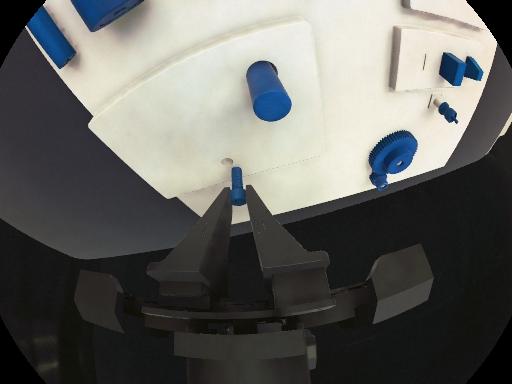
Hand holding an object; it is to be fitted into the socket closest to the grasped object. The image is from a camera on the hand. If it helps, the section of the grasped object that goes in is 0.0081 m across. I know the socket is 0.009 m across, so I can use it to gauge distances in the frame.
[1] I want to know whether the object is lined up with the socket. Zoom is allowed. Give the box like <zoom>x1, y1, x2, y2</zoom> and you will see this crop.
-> <zoom>180, 120, 280, 220</zoom>
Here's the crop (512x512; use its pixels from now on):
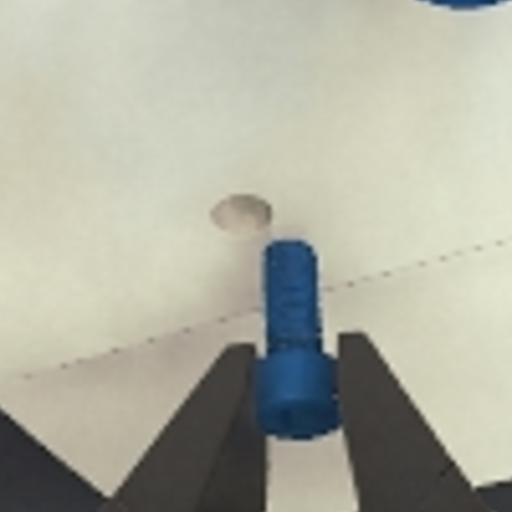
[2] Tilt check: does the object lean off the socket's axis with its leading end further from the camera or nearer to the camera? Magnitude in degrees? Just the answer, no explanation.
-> nearer, 3 degrees
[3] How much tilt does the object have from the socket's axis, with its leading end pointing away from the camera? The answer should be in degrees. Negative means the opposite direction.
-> -3
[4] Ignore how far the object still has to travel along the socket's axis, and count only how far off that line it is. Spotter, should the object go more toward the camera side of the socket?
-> Yes
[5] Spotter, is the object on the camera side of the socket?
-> No
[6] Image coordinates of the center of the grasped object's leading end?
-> (290, 253)
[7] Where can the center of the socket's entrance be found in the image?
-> (242, 216)
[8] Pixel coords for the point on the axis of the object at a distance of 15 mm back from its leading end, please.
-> (295, 339)
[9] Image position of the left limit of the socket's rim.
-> (212, 218)
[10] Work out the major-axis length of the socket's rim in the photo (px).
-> 59 px
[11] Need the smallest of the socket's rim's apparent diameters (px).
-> 41 px
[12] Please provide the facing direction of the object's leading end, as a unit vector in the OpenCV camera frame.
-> [-0.11, -0.86, 0.50]
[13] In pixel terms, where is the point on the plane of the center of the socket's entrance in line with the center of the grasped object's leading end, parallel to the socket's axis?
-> (288, 223)
